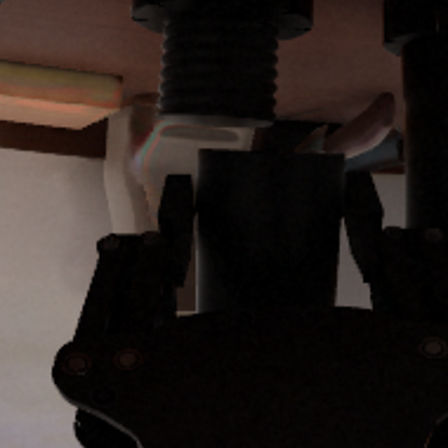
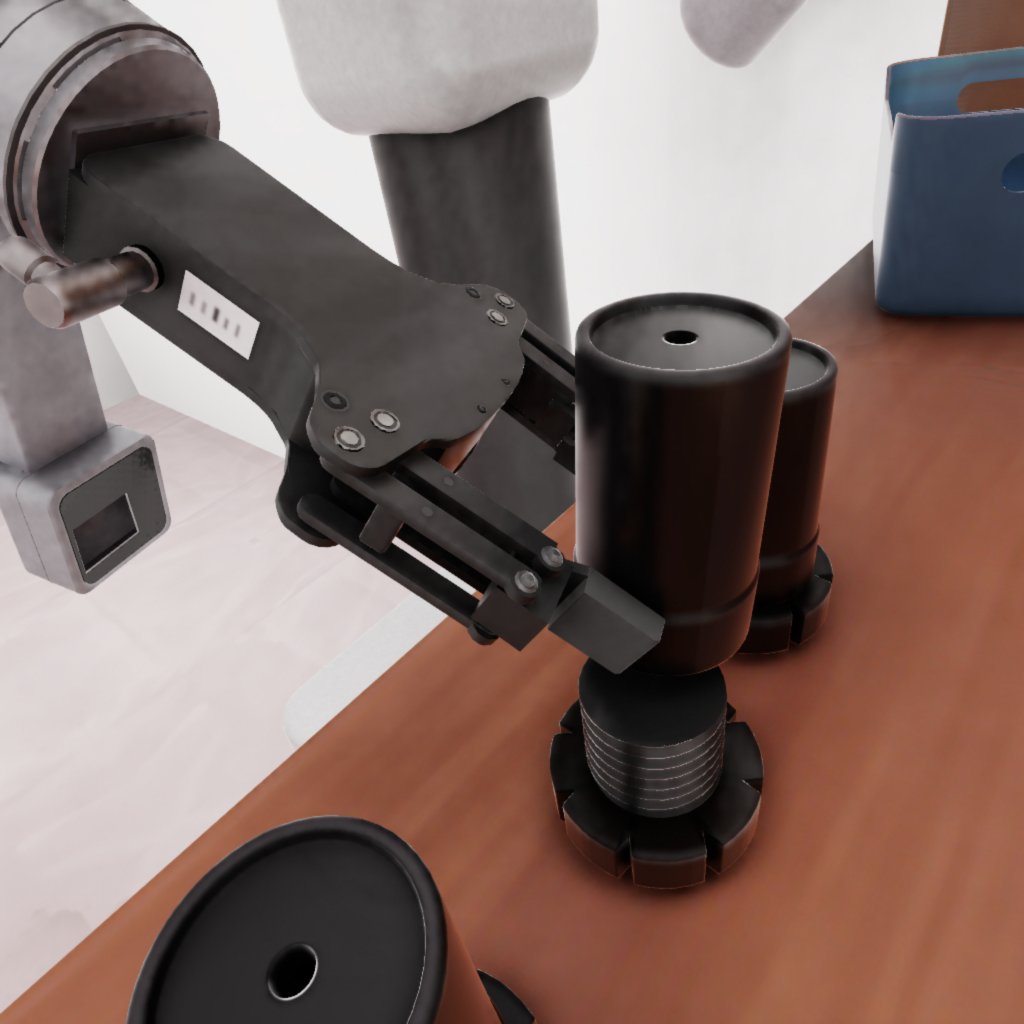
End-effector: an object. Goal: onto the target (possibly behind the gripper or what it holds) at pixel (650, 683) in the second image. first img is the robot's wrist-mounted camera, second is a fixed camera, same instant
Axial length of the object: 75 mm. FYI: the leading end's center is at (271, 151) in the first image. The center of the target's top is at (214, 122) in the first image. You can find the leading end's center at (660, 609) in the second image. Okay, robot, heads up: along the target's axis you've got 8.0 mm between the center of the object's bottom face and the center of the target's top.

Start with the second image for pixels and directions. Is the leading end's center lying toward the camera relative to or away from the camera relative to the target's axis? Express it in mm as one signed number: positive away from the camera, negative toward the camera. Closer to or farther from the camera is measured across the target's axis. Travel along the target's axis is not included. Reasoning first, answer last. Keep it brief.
The second image: leading end at (660, 609), target at (650, 683)
The first image: leading end at (271, 151), target at (214, 122)
Let g be the gap along the axis, d the offset away from the second image's camera, and s the offset to the right in the second image
s ≈ 2.8 mm
In the second image it looks 18.1 mm out along the axis: 0.63 g + 0.78 d - 0.01 s = 18.1
In the first image it looks 7.8 mm out along the axis: 1.0 g - 0.02 d + 0.09 s = 7.8
Solving: g = 7.9 mm, d = 16.9 mm
Answer: 16.9

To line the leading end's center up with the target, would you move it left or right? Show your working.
Leading end at (660, 609), target at (650, 683)
Gap along the axis ≈ 8.0 mm
Pushed straight on, it lands at (660, 631)
Its miss has a component of 11.4 px right
Scale that way ≈ 4.07 px/mm
Offset = 11.4 / 4.07 = 2.8 mm
Answer: Left

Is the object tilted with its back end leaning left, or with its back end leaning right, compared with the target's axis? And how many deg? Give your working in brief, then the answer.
Leading end at (660, 609)
50 mm back along its center line: (672, 441)
If it were straight, that would be at (657, 441)
The difference has a component of 14.9 px right
At about 4.87 px/mm, that's 14.9 / 4.87 = 3.1 mm
Its back end leans asin(3.1 / 50) = 4° that way, so its leading end points left
Answer: 4° right
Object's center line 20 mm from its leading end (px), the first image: (269, 218)
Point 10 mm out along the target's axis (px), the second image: (649, 655)
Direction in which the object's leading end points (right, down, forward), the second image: [0.08, 0.79, 0.60]
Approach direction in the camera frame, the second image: [0.14, 0.80, 0.59]
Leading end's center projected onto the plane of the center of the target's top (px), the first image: (272, 124)

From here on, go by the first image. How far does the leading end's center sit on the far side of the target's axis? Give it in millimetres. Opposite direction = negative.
-0.8
